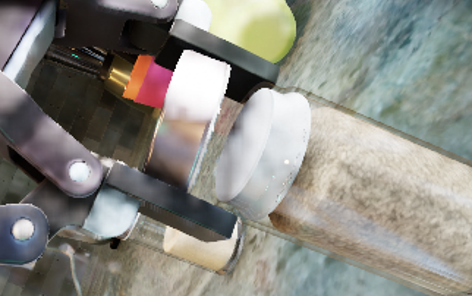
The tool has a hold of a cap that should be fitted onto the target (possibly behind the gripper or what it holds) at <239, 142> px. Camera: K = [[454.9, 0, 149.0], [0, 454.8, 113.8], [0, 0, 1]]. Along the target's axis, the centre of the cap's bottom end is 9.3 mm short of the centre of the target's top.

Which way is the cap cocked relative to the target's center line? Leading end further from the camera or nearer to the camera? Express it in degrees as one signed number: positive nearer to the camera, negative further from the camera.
+10

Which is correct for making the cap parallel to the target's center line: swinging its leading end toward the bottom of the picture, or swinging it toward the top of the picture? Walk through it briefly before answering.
Leading end at [207, 135]
10 mm back along its center line: [175, 125]
If it were straight, that would be at [176, 123]
The difference has a component of 2.2 px toward the bottom of the picture
At about 3.28 px/mm, that's 2.2 / 3.28 = 0.7 mm
Its rear end leans asin(0.7 / 10) = 4° that way, so its leading end points toward the top of the picture
Answer: down

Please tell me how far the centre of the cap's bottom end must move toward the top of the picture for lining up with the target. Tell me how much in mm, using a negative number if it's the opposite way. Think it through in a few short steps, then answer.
Leading end at [207, 135], target at [239, 142]
Gap along the axis ≈ 9.3 mm
Pushed straight on, it lands at [234, 146]
Its miss has a component of 5.3 px toward the bottom of the picture
Scale that way ≈ 3.29 px/mm
Offset = 5.3 / 3.29 = 1.6 mm
Answer: +1.6

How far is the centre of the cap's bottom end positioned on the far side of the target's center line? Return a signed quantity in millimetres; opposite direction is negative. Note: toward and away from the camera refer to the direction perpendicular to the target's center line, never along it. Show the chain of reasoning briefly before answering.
Leading end at [207, 135], target at [239, 142]
Gap along the axis ≈ 9.3 mm
Pushed straight on, it lands at [234, 146]
Its miss has a component of 2.6 px further from the camera
Scale that way ≈ 0.98 px/mm
Offset = 2.6 / 0.98 = 2.7 mm
Answer: +2.7
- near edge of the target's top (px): [261, 151]
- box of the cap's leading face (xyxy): [184, 65, 231, 206]
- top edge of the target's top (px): [264, 80]
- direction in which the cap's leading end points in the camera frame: [0.95, 0.31, -0.08]
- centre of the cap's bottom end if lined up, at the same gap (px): [210, 131]
